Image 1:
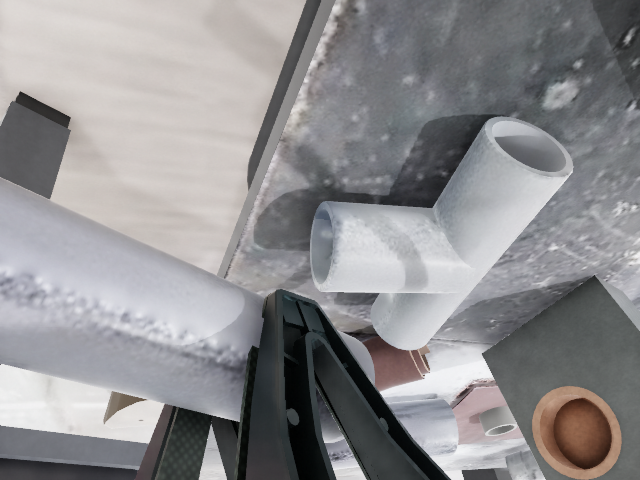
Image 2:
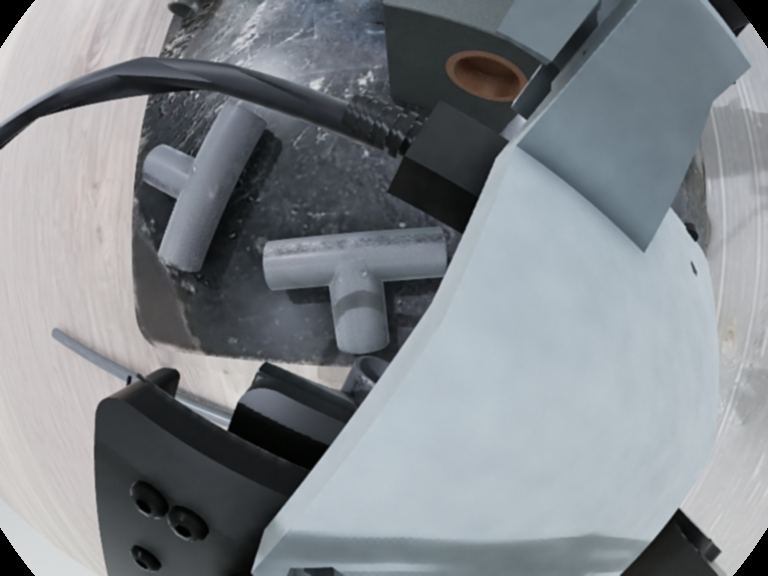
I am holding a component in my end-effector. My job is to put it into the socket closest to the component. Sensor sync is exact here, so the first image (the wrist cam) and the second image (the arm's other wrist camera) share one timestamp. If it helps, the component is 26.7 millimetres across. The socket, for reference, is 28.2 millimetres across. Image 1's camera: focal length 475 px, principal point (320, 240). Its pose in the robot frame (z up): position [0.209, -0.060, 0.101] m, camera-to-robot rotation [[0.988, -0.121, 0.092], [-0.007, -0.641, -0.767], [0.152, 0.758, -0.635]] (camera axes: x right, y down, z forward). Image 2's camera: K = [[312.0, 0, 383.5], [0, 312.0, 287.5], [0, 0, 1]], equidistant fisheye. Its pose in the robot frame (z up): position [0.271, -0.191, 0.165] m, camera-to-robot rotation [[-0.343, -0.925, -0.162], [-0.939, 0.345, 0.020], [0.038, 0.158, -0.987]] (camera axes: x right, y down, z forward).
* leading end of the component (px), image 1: (335, 387)
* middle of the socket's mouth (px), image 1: (573, 431)
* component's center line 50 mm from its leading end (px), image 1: (160, 326)
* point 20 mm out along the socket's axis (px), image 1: (548, 426)
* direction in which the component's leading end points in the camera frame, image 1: [0.70, 0.42, 0.58]
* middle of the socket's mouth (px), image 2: (486, 77)
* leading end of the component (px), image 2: (386, 374)
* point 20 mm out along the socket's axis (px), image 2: (475, 116)
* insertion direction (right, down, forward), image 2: [0.32, -0.94, -0.14]
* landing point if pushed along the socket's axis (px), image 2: (486, 78)
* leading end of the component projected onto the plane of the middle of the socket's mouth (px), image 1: (573, 430)
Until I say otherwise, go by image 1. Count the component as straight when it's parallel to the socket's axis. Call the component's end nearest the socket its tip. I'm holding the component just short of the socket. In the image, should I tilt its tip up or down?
Up
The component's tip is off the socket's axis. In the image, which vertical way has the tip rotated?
Down
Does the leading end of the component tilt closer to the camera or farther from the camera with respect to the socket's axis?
farther
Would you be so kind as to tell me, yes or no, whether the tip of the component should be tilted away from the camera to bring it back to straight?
No
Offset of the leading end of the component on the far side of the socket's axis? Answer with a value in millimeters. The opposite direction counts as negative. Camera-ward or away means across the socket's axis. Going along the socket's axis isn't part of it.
0.2
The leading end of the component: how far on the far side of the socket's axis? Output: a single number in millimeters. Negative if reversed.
0.2
